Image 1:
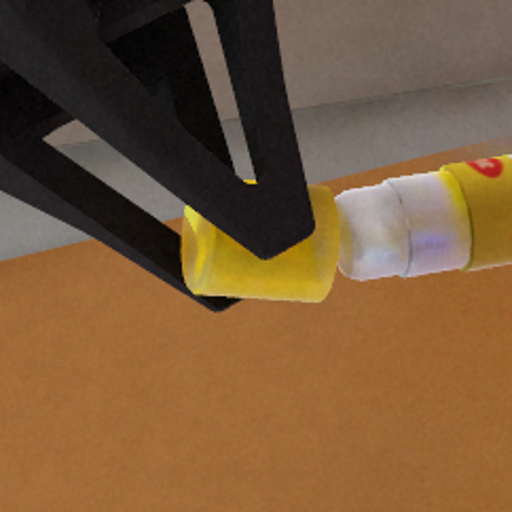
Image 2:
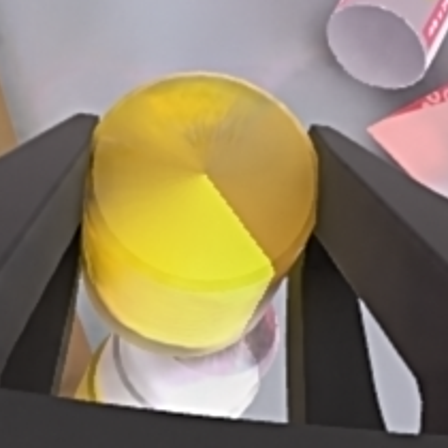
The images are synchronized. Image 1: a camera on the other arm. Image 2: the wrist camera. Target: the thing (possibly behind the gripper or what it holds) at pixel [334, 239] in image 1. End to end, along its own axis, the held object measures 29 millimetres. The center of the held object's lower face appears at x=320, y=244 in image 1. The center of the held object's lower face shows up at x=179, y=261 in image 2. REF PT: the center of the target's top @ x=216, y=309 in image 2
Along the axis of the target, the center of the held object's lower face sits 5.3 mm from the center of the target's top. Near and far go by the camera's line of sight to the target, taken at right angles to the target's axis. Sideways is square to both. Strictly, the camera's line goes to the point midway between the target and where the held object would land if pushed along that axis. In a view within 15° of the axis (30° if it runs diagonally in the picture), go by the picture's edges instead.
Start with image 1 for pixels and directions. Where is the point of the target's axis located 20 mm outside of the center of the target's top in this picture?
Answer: x=249, y=253
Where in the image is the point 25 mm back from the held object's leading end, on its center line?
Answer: x=212, y=236
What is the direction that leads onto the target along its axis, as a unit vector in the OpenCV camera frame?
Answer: [0.97, -0.14, 0.21]
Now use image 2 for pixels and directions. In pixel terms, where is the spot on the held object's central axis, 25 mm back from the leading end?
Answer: x=200, y=188
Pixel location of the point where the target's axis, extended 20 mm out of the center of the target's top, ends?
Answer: x=261, y=236
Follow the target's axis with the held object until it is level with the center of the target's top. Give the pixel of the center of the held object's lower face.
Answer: x=170, y=280
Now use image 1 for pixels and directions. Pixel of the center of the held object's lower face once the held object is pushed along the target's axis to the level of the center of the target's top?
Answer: x=343, y=240
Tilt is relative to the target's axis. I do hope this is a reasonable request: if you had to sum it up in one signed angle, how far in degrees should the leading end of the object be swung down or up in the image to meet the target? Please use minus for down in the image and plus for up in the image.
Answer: +13°
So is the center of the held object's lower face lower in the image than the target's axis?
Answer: Yes
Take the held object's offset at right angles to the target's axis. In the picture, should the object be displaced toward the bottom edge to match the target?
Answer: No
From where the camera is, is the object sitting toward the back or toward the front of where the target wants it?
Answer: front
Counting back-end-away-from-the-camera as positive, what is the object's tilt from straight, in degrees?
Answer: -4 degrees
